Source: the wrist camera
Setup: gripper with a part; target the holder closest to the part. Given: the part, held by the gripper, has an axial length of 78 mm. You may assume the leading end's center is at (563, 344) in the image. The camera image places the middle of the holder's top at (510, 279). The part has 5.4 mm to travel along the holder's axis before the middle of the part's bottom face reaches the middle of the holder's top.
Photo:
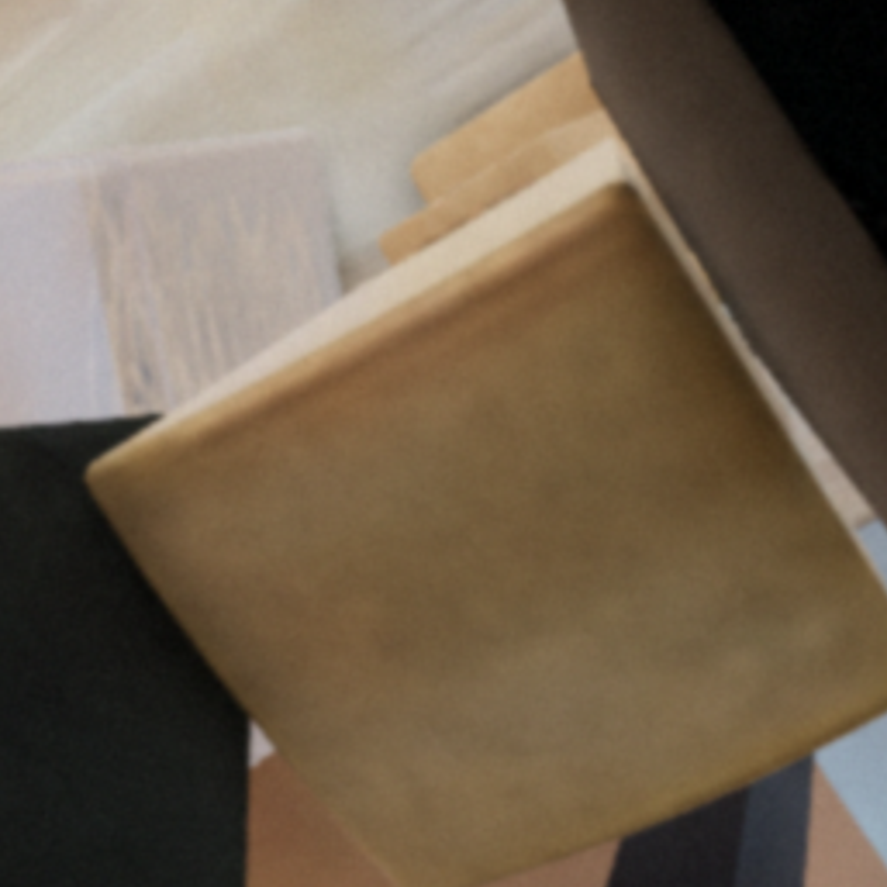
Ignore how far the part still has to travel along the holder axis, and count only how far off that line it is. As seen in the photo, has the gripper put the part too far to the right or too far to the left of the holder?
It has put it too far to the right.
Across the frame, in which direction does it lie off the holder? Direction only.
right
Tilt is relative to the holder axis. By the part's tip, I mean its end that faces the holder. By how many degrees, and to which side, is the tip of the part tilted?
11° to the left
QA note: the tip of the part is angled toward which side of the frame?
Left
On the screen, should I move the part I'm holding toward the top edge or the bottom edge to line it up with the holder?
top
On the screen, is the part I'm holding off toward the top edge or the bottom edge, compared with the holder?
bottom
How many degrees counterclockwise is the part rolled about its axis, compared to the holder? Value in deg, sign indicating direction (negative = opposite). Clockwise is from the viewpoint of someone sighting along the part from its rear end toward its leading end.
0
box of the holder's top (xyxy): [370, 131, 661, 415]
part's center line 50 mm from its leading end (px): (539, 471)
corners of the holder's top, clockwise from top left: (370, 238), (544, 131), (661, 319), (479, 415)
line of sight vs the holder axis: 22°
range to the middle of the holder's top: 14.5 cm
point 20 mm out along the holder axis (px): (465, 317)
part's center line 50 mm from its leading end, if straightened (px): (434, 502)
